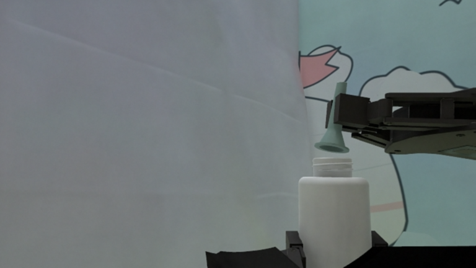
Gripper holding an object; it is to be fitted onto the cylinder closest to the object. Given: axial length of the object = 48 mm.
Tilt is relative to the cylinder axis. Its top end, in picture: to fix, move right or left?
left
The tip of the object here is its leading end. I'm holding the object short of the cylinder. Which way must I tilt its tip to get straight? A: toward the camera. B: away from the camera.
B
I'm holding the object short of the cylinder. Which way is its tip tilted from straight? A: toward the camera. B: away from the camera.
A
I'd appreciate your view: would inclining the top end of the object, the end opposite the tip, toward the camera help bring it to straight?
Yes
